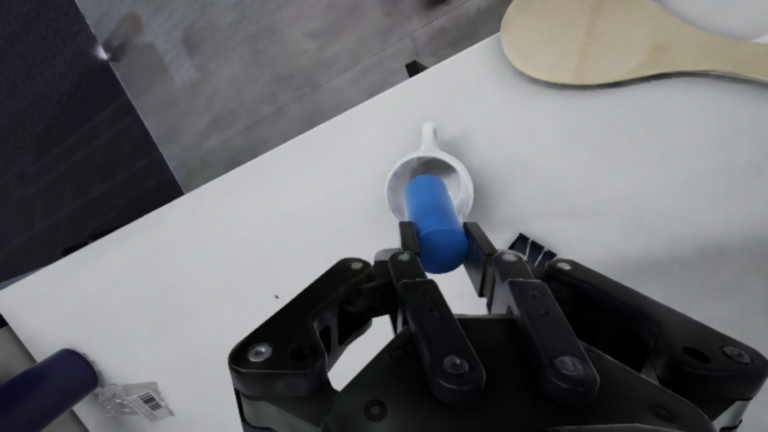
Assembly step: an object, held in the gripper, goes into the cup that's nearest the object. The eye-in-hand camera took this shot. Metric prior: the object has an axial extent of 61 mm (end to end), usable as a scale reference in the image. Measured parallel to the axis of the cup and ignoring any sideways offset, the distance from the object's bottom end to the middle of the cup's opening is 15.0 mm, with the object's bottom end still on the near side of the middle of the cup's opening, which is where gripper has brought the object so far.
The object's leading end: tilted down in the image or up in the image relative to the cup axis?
up
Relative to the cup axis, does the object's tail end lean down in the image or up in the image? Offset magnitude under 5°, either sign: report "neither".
down
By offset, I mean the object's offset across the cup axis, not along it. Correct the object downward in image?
Yes
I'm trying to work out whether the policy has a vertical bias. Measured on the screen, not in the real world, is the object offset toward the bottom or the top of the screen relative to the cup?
Top
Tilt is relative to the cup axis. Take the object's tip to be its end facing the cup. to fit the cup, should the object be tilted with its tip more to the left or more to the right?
right
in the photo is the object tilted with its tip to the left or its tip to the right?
left
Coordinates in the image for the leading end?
[425, 194]
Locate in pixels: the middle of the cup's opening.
[426, 196]
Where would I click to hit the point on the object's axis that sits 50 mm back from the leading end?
[436, 239]
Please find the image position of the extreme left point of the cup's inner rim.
[387, 193]
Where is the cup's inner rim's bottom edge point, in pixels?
[424, 234]
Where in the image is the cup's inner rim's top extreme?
[428, 156]
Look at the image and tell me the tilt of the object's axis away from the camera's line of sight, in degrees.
29°
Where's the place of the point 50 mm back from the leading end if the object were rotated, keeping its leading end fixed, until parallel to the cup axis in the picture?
[408, 220]
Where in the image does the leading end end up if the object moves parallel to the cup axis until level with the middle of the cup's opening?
[429, 188]
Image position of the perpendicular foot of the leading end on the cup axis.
[422, 203]
